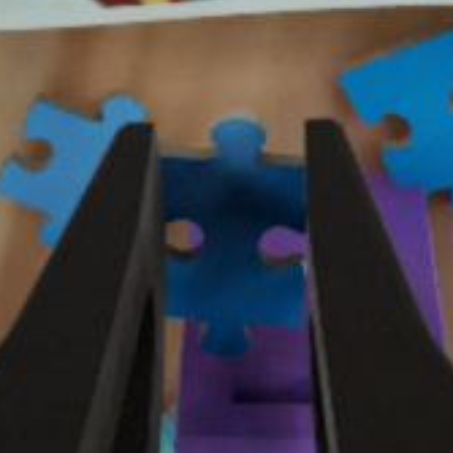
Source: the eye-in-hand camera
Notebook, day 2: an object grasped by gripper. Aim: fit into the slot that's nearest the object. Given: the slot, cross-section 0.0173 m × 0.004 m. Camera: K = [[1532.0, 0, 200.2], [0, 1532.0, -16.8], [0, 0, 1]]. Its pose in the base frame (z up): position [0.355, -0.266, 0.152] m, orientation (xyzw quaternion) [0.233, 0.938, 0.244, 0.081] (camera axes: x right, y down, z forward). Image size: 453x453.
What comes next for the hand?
Tilt the object's rear end 4° to the left, pivoting on its leading end. Shift the object 9 mm to the right and 3 mm toward the viewer. Then slide it straight in.

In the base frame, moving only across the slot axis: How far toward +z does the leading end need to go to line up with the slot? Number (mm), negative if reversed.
3

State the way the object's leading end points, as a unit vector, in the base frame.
[0.51, 0.86, -0.01]

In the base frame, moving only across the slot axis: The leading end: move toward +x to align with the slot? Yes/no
no

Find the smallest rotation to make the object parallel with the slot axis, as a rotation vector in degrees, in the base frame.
[1, 0, 4]

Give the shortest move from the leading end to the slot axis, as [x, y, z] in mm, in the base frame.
[-8.4, 4.3, 3.3]

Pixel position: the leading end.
[223, 351]

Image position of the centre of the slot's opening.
[315, 389]

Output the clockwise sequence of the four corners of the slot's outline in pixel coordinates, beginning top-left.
[231, 374], [399, 376], [402, 405], [230, 403]

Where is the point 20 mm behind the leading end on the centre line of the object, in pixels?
[234, 198]

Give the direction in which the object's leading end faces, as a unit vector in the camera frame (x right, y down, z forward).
[-0.04, 0.86, 0.51]

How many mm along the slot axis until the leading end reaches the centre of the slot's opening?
2 mm

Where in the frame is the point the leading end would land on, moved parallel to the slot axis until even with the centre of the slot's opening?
[224, 365]

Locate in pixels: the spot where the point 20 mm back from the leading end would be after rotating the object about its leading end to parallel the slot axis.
[220, 196]
